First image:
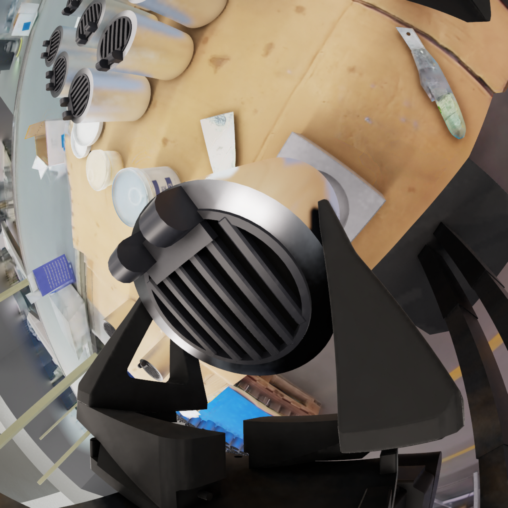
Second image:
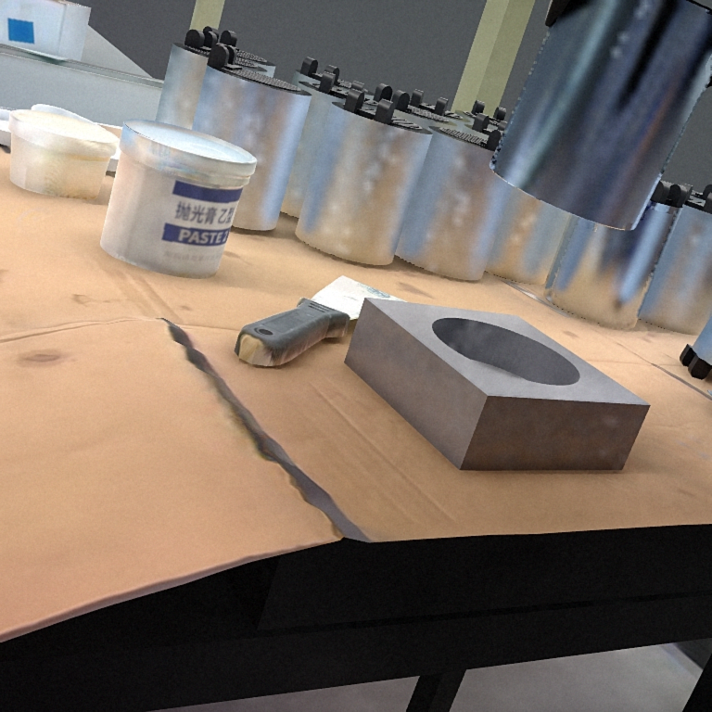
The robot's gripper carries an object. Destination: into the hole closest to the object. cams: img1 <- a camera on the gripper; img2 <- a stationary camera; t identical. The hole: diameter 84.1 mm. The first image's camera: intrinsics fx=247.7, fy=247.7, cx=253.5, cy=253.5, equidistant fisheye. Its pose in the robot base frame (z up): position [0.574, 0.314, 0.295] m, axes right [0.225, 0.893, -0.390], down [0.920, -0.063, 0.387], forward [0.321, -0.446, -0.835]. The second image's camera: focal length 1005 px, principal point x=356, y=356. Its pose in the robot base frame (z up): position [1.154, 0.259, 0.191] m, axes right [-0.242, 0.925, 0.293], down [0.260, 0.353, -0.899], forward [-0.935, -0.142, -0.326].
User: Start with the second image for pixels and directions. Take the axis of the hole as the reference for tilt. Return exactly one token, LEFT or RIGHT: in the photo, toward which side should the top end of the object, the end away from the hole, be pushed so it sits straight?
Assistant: LEFT
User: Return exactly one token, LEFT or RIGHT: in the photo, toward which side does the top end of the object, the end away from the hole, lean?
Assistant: RIGHT
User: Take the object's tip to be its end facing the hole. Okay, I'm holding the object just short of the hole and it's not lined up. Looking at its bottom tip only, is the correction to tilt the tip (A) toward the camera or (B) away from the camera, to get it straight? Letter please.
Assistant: A
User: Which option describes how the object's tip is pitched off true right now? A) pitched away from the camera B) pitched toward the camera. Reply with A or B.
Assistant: A
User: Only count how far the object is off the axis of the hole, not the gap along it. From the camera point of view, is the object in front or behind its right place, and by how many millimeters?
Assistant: Behind, 15.2 mm
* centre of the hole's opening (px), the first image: x=309, y=208
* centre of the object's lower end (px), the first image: x=282, y=214
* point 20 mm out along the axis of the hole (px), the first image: x=305, y=212
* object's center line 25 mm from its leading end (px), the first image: x=274, y=225
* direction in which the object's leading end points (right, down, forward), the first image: [0.31, -0.42, 0.85]
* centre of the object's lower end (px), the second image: x=561, y=195
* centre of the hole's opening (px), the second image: x=505, y=349
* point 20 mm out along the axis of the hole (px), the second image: x=518, y=316
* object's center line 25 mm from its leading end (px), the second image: x=582, y=151
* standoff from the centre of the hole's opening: 85.6 mm
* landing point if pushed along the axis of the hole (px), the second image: x=506, y=342
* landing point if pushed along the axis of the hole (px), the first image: x=305, y=194
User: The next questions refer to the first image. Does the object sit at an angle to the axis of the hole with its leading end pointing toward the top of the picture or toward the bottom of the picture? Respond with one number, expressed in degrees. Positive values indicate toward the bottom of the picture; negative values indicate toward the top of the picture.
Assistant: -1
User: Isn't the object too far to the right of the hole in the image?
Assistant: No
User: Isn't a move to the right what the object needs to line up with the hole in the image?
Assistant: Yes
